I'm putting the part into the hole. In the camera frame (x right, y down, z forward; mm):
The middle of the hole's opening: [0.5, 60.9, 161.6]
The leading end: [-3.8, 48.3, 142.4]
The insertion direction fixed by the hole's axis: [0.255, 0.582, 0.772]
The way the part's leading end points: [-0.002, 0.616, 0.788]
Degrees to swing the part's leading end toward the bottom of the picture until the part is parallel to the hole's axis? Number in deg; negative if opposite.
-1.0

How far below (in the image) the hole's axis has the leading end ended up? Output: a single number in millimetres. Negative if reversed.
1.5

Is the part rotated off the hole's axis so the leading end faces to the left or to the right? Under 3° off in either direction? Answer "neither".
left

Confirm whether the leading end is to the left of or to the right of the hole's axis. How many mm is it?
1.7 mm right
